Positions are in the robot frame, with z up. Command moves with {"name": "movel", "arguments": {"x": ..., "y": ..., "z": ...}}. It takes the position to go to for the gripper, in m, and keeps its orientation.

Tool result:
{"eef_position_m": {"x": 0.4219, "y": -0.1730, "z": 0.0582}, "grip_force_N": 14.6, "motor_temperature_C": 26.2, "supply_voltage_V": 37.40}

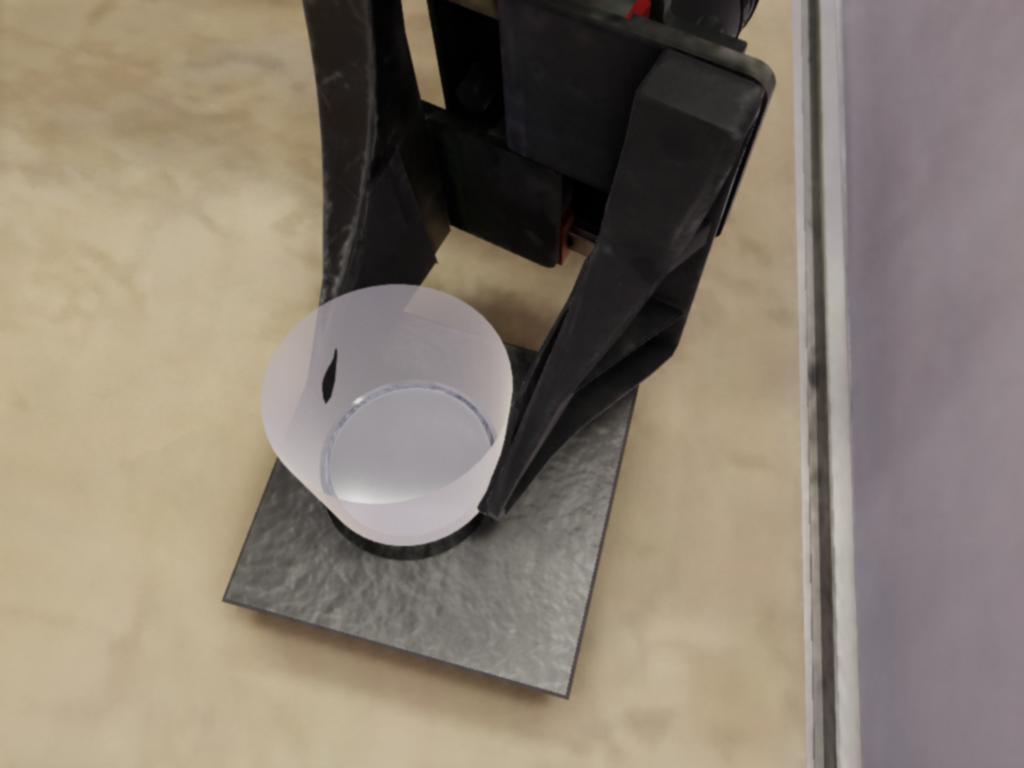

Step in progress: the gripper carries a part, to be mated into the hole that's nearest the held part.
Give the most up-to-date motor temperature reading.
26.2 C

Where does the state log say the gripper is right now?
{"x": 0.4219, "y": -0.1730, "z": 0.0582}

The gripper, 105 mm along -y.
{"name": "movel", "arguments": {"x": 0.4219, "y": -0.2780, "z": 0.0582}}
